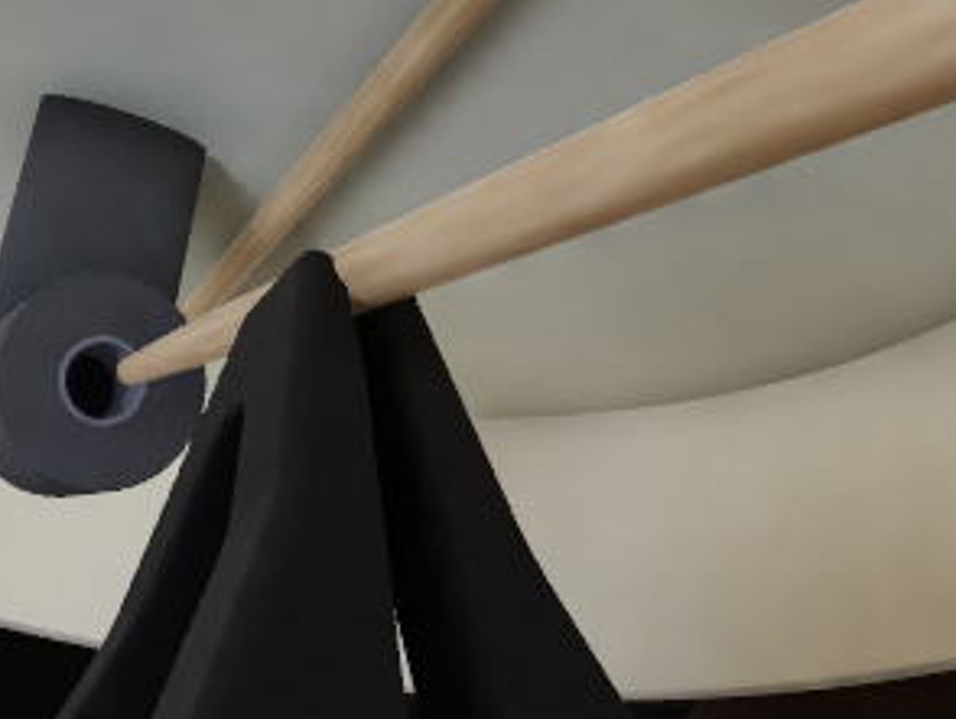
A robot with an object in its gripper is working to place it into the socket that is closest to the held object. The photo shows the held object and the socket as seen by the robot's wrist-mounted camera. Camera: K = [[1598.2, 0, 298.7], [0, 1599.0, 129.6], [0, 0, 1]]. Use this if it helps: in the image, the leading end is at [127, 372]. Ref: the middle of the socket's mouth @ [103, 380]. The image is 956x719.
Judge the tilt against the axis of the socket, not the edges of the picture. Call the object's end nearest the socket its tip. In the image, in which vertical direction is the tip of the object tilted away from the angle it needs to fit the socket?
Down
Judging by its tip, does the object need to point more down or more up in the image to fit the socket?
up
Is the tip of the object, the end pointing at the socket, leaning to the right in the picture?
No
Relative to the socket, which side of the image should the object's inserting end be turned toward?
Right
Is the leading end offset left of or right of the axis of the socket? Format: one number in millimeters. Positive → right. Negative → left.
0
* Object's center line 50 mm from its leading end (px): [278, 310]
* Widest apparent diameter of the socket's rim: 78 px
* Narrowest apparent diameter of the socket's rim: 75 px
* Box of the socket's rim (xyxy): [65, 342, 140, 419]
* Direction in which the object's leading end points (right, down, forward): [-0.40, 0.26, 0.88]
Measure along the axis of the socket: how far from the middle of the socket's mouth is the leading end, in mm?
Can't tell exactly from nearly end-on: roughly 0 to 20 mm. A look from the side would help.
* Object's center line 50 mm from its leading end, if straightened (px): [247, 325]
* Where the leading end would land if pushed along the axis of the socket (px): [105, 381]
